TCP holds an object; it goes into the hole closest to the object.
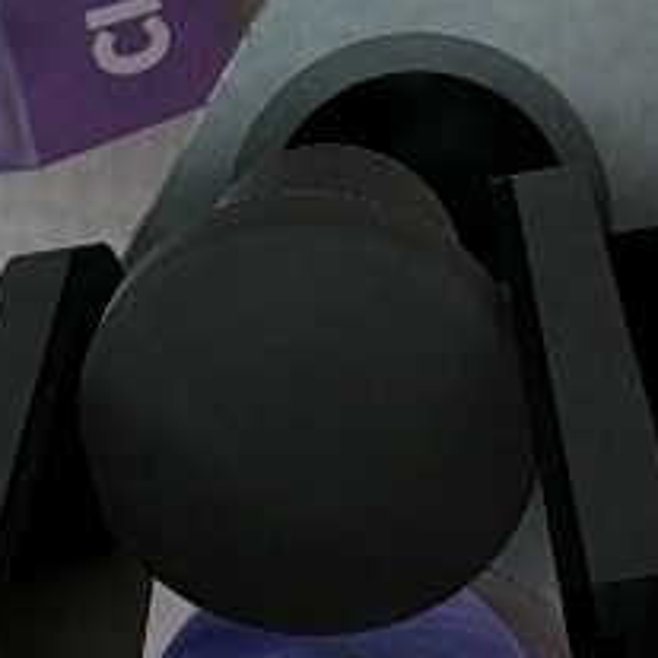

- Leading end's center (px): [332, 259]
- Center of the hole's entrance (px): [417, 223]
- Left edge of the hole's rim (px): [263, 222]
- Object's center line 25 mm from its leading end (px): [309, 420]
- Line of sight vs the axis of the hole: 14 degrees
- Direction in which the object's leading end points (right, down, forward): [0.06, -0.25, 0.97]
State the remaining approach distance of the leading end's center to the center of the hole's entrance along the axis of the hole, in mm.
Hard to tell from nearly end-on: roughly 0 to 7 mm. A side view would help.
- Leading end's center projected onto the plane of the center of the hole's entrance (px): [333, 253]
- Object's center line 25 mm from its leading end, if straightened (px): [315, 364]
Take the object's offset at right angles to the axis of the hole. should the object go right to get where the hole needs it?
yes
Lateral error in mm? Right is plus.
-7.1 mm
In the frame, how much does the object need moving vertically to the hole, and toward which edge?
2.6 mm, toward the top edge
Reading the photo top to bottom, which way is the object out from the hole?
Toward the bottom
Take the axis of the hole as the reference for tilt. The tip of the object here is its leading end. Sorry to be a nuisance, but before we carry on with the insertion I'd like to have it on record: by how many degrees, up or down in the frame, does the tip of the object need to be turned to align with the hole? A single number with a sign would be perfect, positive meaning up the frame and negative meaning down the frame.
-9°
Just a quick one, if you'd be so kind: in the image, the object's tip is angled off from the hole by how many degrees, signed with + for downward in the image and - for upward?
-9°
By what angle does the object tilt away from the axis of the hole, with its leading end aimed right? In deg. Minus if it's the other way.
1
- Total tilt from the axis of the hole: 9 degrees
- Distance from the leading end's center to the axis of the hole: 7.5 mm
